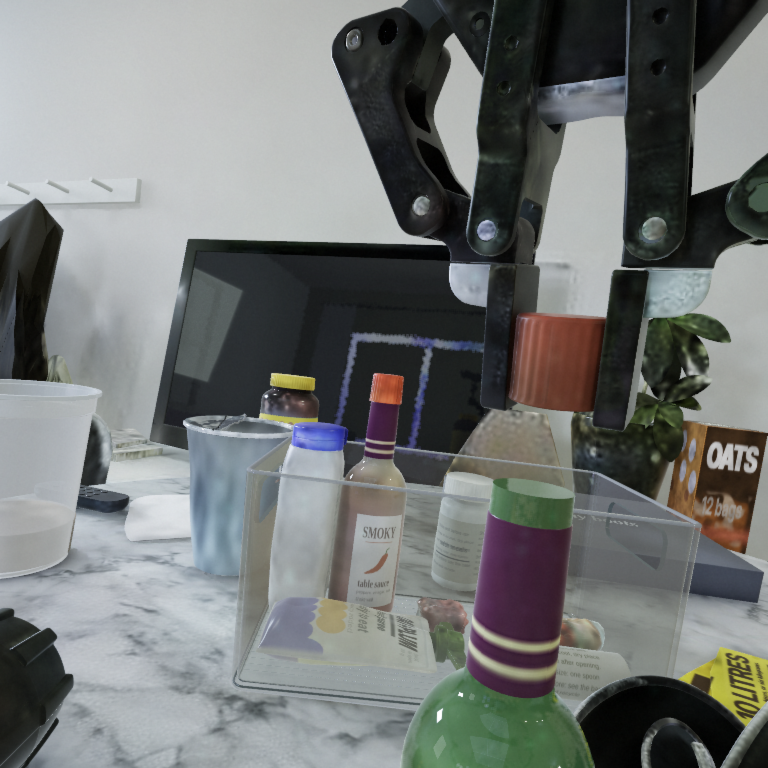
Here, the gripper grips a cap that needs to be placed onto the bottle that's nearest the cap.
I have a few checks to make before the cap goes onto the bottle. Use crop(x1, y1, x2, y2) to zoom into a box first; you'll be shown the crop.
crop(360, 330, 670, 640)
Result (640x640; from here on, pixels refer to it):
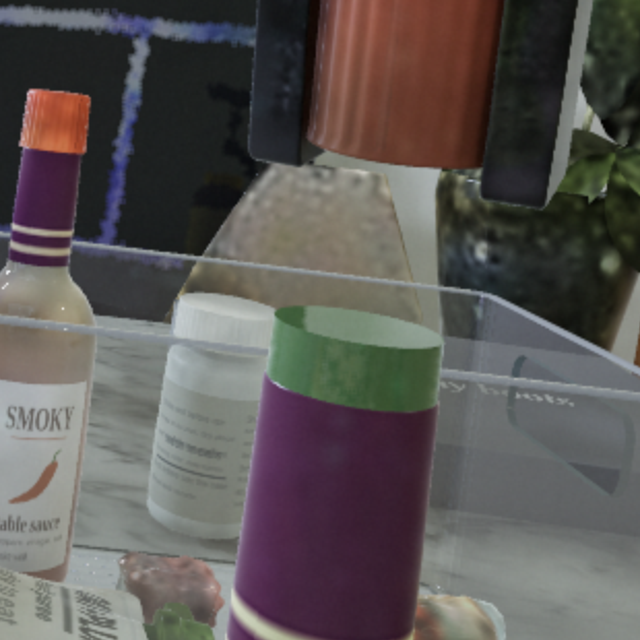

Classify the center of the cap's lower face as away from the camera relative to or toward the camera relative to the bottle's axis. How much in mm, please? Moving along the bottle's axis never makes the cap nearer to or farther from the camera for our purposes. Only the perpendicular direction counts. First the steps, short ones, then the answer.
Lower end at (404, 147), bottle at (357, 325)
Gap along the axis ≈ 22.6 mm
Pushed straight on, it lands at (380, 327)
Its miss has a component of 2.1 px away from the camera
Scale that way ≈ 1.52 px/mm
Offset = 2.1 / 1.52 = 1.4 mm
So: 1.4 mm away

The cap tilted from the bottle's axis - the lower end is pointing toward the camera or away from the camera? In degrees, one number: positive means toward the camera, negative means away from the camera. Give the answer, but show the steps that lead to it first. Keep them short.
If it were straight, the cap would be seen about 88° from end-on
It's seen about 79° from end-on
Its rear end leans 88 - 79 = 9° toward the camera, so its lower end points away from the camera
So: -9

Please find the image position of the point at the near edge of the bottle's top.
(354, 341)

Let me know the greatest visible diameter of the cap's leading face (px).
203

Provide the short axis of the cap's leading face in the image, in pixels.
37

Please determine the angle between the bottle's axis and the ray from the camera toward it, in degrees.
79

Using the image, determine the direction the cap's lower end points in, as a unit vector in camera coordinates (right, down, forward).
[-0.06, 0.98, 0.19]

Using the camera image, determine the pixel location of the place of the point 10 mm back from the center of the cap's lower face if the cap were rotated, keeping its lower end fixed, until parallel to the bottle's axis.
(414, 67)
